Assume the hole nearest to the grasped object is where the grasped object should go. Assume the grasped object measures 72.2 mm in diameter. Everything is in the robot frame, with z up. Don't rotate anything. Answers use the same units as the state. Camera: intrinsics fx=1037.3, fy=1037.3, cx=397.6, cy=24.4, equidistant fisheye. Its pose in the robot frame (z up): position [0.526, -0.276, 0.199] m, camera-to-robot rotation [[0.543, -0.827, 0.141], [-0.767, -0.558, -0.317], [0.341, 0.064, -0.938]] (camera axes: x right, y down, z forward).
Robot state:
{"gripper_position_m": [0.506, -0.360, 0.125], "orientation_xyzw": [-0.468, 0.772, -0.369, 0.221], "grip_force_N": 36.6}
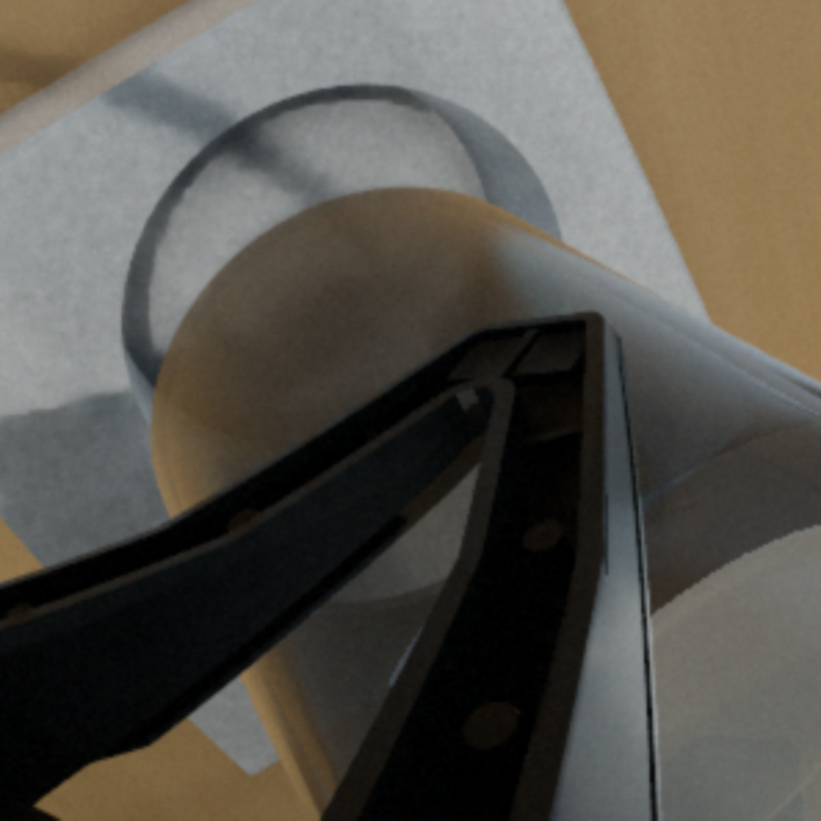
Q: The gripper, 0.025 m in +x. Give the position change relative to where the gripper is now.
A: [0.025, 0.000, 0.000]
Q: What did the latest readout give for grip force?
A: 36.6 N
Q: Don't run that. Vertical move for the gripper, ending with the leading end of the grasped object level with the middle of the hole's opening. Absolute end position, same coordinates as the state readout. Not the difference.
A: [0.506, -0.360, 0.109]
